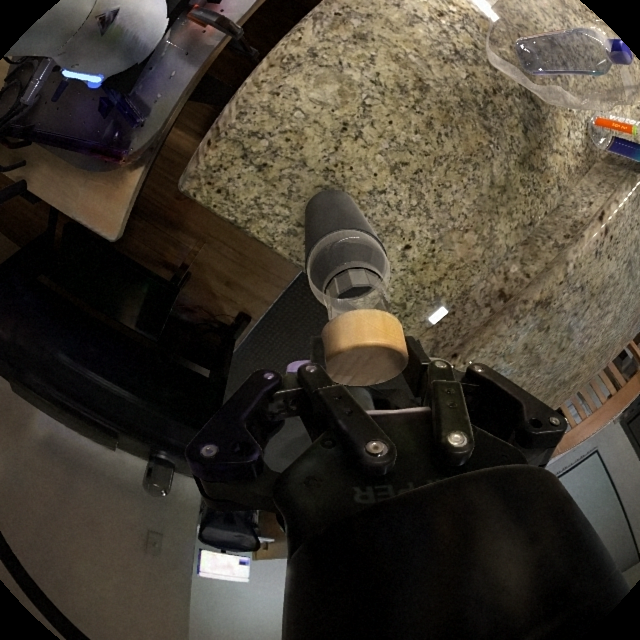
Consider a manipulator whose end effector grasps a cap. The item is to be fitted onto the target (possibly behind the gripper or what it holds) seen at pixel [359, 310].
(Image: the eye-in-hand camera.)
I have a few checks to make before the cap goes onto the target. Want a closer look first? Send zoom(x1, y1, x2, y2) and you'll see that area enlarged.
zoom(290, 260, 440, 410)
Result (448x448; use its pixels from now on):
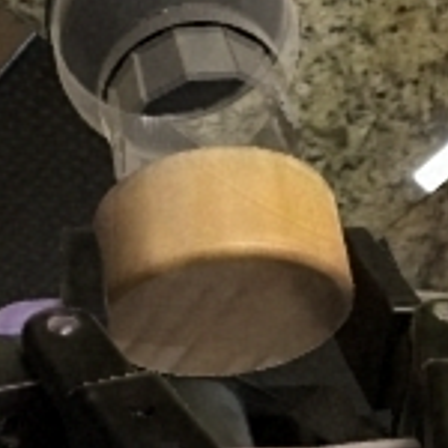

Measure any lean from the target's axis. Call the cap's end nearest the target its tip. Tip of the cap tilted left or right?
Right

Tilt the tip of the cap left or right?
Left

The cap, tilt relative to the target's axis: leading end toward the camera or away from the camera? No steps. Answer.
toward

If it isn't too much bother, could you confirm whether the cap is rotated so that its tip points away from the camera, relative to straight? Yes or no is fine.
No
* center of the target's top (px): (208, 151)
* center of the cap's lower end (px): (214, 223)
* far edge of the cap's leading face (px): (232, 283)
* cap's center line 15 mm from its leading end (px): (221, 286)
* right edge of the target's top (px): (301, 127)
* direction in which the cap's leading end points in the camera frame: [-0.02, -0.78, 0.62]
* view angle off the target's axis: 37°
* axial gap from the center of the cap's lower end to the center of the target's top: 23.8 mm
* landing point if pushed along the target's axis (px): (196, 154)
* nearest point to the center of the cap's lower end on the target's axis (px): (227, 220)
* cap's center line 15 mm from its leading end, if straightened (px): (226, 274)
